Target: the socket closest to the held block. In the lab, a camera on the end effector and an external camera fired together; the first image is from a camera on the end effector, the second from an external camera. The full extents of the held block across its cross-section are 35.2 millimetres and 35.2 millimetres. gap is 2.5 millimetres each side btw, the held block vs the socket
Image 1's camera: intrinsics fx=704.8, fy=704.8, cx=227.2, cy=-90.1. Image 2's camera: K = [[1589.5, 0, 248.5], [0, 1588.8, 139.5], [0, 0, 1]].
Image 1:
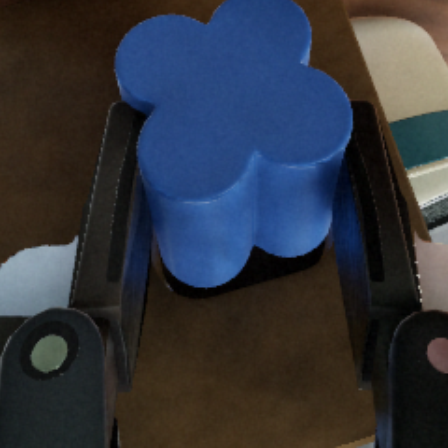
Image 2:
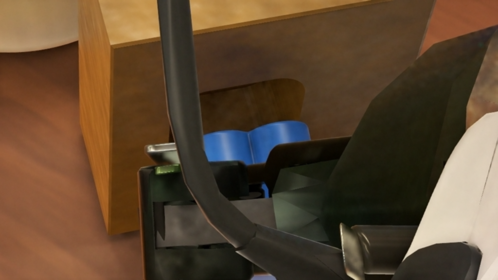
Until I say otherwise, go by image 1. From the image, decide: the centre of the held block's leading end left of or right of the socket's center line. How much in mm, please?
0 mm
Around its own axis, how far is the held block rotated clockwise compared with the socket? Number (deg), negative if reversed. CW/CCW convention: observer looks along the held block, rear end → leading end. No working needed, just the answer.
-4
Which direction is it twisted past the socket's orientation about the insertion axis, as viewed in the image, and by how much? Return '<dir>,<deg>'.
counterclockwise,4
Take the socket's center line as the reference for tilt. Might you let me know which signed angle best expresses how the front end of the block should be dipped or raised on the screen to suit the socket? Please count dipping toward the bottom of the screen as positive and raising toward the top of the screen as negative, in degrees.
-13°
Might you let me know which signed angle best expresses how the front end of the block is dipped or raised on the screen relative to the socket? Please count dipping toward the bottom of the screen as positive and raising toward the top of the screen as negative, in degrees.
+13°
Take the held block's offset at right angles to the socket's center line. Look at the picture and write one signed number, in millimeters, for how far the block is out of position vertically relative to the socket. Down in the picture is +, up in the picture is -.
+2 mm
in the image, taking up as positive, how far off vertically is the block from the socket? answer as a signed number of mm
-2 mm
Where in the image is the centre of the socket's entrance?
(232, 183)
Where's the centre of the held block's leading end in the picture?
(232, 184)
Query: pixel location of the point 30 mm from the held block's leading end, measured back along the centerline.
(230, 112)
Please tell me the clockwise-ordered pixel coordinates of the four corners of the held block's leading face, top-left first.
(130, 134), (281, 88), (347, 239), (172, 303)
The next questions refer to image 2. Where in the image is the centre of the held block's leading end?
(245, 145)
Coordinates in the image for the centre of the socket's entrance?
(235, 122)
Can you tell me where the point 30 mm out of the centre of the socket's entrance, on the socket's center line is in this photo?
(262, 210)
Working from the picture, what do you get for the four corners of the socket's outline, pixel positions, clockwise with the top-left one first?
(171, 97), (309, 72), (294, 145), (166, 170)
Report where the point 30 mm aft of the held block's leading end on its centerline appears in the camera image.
(264, 244)
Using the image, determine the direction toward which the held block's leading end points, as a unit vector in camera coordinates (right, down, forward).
[-0.18, -0.94, 0.30]
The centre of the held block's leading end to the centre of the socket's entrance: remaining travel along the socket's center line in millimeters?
9 mm
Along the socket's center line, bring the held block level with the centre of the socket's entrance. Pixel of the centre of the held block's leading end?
(237, 119)
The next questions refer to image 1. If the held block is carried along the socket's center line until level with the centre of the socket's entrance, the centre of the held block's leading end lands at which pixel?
(233, 192)
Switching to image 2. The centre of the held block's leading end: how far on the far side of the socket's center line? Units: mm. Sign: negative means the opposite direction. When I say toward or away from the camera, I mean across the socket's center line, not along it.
-2
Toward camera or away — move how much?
2 mm away from the camera.
